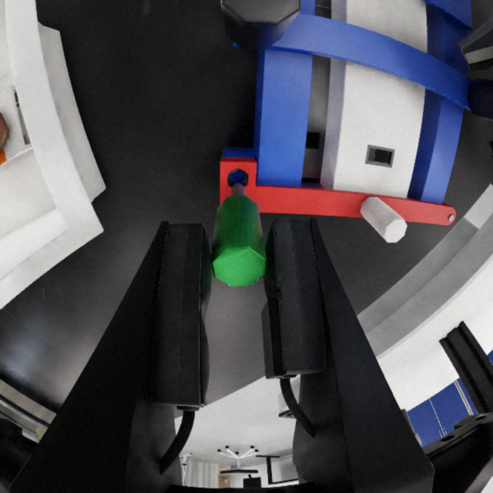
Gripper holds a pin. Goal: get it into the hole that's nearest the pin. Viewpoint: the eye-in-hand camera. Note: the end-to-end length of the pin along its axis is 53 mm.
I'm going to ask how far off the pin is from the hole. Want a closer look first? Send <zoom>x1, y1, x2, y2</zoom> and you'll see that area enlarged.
<zoom>180, 120, 280, 220</zoom>
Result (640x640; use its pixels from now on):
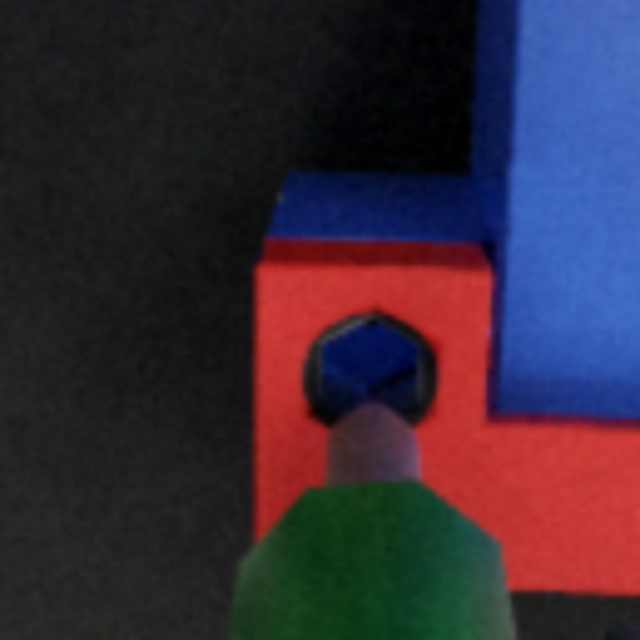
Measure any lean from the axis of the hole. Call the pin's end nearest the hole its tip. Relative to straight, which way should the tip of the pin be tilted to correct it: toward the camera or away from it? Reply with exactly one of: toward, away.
away
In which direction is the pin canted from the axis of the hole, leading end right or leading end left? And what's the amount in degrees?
0°
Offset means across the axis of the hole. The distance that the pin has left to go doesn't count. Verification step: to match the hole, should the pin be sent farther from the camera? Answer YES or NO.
NO
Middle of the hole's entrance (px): (370, 378)
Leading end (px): (371, 420)
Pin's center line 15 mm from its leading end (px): (372, 518)
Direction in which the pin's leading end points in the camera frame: [-0.03, -0.60, 0.80]
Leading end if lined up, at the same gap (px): (371, 390)
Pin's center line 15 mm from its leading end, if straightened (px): (372, 497)
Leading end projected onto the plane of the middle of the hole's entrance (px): (371, 407)
